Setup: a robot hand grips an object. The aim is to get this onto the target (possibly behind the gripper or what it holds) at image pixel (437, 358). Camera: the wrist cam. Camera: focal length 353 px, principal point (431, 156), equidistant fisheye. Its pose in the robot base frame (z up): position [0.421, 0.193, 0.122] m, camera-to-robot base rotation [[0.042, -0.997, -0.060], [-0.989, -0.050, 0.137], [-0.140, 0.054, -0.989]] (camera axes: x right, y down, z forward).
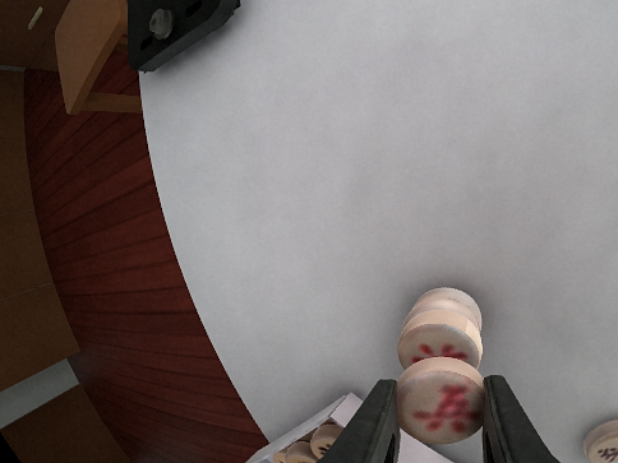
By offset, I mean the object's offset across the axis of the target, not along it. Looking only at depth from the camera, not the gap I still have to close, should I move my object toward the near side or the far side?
Toward the near side.

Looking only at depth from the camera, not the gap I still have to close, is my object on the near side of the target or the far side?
It's on the far side.

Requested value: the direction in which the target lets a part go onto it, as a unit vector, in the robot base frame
[0.00, 0.00, -1.00]

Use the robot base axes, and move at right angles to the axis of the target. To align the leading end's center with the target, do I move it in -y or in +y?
+y

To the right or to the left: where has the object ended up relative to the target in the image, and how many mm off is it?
To the right, 3.0 mm

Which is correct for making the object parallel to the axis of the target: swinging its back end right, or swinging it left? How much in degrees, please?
4° left

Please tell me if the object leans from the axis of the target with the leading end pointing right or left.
Left

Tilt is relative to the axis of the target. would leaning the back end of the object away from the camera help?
yes

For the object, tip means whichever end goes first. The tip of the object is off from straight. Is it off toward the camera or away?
away

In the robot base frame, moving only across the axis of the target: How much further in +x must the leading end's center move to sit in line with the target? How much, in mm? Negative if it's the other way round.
5.5

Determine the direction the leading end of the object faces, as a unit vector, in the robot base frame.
[-0.20, 0.09, -0.98]
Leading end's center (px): (441, 393)
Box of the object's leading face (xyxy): [395, 355, 486, 427]
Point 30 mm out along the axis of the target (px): (421, 425)
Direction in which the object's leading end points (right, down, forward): [0.04, 0.14, 0.99]
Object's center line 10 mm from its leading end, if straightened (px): (436, 416)
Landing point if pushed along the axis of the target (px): (445, 372)
